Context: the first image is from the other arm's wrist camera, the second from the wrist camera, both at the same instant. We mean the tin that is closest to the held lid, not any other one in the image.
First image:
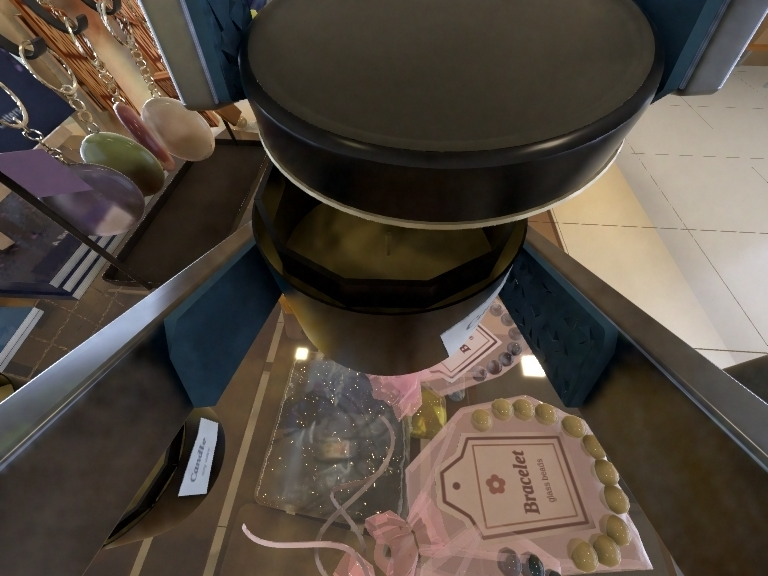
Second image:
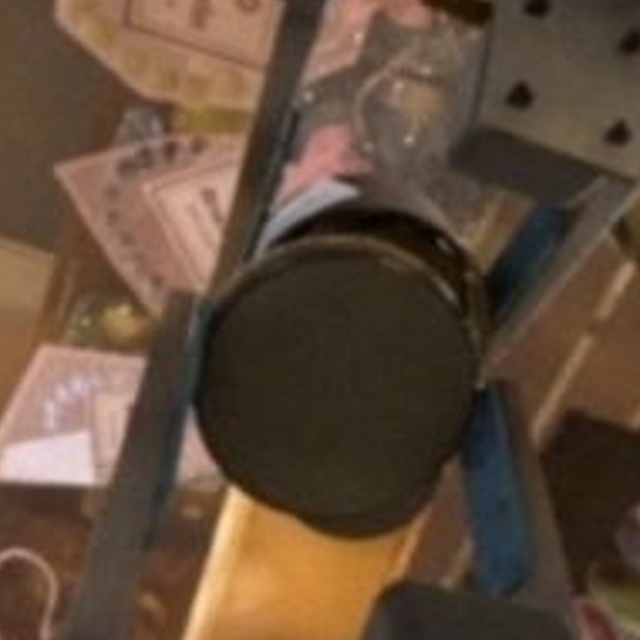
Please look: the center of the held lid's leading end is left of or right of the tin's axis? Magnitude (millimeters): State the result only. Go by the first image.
7.7 mm right

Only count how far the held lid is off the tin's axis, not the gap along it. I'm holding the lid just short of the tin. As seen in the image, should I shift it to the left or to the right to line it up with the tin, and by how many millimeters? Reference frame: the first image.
To the left, 7.7 mm

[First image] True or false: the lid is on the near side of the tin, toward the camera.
False

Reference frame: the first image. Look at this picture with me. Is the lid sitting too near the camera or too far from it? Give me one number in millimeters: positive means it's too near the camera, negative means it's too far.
-7.0 mm

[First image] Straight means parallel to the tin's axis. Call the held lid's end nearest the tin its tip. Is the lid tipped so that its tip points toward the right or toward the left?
Its tip points toward the right.

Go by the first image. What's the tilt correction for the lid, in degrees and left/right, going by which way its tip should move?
2° left

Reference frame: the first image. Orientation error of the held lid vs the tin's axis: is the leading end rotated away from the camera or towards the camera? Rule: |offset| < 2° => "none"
away

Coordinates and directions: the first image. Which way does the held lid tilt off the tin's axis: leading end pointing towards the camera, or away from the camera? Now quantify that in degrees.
7° away
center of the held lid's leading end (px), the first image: (433, 88)
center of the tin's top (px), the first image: (389, 179)
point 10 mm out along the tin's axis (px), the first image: (389, 135)
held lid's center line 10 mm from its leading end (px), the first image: (440, 23)
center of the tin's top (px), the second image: (370, 338)
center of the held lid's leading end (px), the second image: (334, 379)
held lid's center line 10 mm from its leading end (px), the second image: (339, 394)
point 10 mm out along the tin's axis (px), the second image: (373, 354)
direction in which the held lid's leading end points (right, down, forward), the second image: [-0.15, -0.36, 0.92]
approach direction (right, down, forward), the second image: [-0.07, -0.45, 0.89]
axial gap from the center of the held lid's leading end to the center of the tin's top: 15.6 mm
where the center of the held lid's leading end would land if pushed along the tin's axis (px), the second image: (330, 351)
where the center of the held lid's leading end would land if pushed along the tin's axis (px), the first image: (423, 162)
